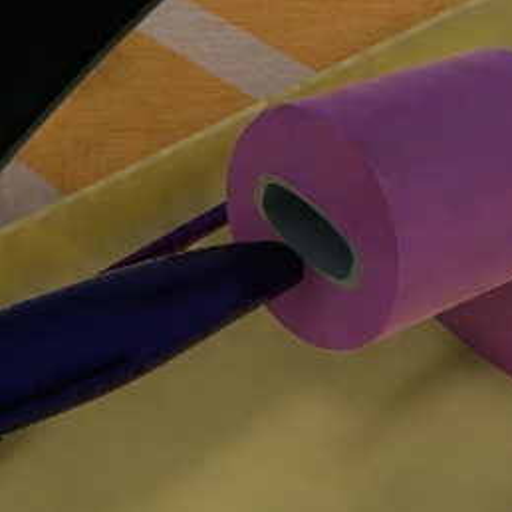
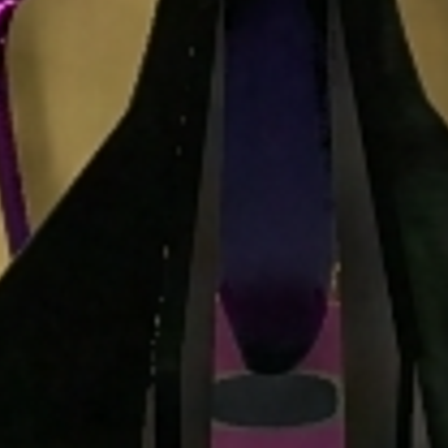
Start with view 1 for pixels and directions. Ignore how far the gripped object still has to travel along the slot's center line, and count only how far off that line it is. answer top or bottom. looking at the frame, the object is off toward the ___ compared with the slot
bottom
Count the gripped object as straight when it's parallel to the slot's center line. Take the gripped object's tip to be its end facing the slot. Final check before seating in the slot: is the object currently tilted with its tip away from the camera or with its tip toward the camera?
It is tilted with its tip 3° toward the camera.
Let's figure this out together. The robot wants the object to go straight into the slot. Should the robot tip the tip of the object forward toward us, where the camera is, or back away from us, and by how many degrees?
Back away from us, 3 degrees.
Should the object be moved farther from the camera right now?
No
